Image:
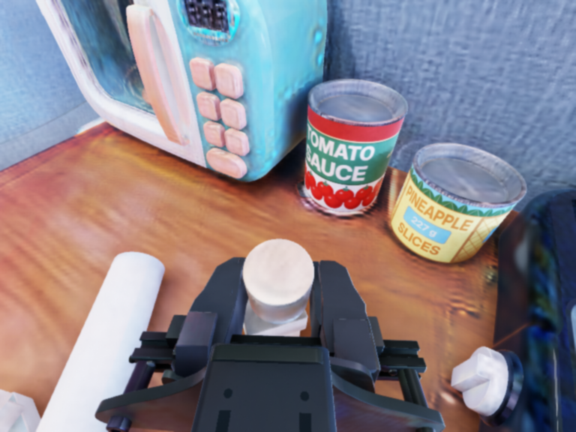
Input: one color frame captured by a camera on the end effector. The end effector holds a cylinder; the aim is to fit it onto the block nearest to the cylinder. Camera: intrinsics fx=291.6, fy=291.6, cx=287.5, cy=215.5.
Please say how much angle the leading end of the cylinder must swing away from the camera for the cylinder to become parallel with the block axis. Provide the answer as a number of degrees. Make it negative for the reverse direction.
-9
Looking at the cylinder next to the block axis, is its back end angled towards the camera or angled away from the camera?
towards
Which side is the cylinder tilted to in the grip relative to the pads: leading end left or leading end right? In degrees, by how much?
0°
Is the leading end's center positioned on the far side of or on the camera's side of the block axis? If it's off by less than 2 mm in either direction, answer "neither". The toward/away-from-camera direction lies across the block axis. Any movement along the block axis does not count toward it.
neither
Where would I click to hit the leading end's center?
[278, 293]
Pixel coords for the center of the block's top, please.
[270, 299]
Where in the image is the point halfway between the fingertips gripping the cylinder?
[279, 267]
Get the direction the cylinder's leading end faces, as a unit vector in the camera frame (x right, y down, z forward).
[-0.02, 0.56, 0.83]
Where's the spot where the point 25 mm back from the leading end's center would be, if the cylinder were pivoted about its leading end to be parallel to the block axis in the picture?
[278, 266]
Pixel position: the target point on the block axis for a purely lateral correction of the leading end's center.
[270, 293]
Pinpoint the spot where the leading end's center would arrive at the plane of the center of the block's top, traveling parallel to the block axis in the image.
[279, 300]
